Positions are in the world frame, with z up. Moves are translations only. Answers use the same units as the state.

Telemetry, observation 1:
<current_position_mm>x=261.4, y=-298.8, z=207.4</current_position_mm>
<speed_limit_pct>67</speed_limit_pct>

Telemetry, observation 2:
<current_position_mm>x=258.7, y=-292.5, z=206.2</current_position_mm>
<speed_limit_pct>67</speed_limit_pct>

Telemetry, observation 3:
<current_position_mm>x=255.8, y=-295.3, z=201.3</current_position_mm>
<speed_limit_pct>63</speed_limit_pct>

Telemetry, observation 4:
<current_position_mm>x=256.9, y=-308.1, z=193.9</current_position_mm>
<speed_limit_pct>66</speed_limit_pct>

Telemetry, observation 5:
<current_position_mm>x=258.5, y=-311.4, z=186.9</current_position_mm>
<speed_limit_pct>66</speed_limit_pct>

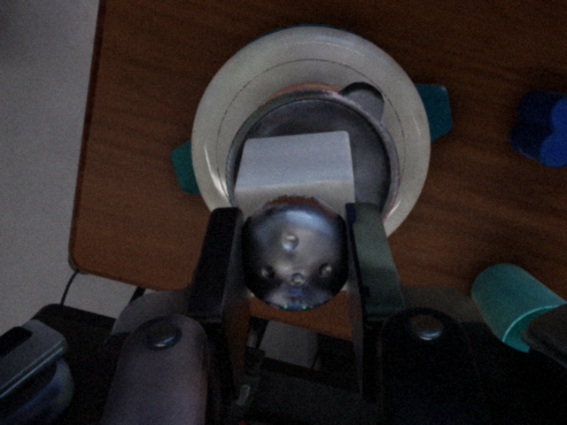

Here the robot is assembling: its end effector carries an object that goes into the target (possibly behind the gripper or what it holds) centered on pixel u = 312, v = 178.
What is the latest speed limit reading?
66%

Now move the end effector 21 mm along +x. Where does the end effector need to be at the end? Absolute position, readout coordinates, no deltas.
x=279.5, y=-311.4, z=186.9
